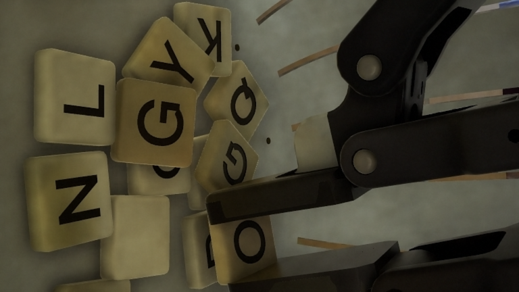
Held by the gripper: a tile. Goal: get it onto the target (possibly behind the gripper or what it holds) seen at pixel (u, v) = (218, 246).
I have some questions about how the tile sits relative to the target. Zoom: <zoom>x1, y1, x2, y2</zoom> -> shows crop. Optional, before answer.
<zoom>140, 142, 290, 292</zoom>
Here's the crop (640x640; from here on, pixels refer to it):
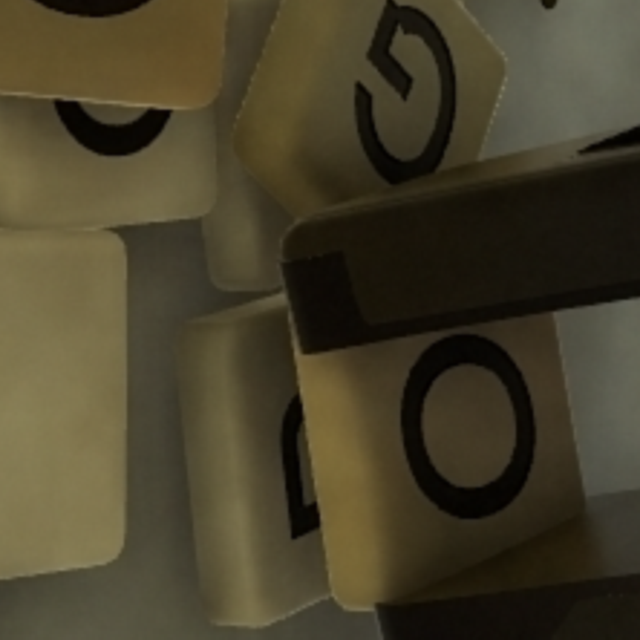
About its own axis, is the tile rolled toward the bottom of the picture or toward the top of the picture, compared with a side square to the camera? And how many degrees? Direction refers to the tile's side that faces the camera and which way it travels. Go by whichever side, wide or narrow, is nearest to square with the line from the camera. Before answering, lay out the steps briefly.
Across its leading end, its midline runs from [392, 274] to [442, 584]
Square to the camera, that would run from [399, 273] to [435, 586]
So it's rolled about 4° toward the bottom of the picture
=> Down, 4°
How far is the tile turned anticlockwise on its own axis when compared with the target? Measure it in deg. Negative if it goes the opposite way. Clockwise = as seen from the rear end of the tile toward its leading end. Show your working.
Across its leading end, its midline runs from [392, 274] to [442, 584]
Matched to the target, that would run from [384, 276] to [450, 582]
So it's rolled about 4° clockwise
=> -4
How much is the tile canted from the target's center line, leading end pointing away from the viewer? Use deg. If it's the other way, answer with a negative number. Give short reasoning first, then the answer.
If it were straight, the tile would be seen about 55° from end-on
It's seen about 45° from end-on
Its rear end leans 55 - 45 = 10° toward the viewer, so its leading end points away from the viewer
=> +10
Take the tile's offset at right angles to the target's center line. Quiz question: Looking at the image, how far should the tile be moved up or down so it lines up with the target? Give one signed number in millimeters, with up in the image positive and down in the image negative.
-1.2 mm
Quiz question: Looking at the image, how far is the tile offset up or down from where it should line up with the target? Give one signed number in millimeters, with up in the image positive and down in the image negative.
+1.2 mm
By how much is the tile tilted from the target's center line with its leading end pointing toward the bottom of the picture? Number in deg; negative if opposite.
+6
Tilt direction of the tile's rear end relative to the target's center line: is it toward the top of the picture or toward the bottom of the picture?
Up
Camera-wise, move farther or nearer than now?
Farther
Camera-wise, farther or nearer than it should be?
Nearer
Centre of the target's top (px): [334, 445]
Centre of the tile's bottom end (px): [417, 428]
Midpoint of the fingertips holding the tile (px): [417, 430]
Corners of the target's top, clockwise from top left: [226, 324], [405, 269], [433, 554], [258, 636]
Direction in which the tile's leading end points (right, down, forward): [-0.73, 0.19, 0.66]
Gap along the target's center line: 8.1 mm
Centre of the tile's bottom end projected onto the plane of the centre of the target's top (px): [310, 425]
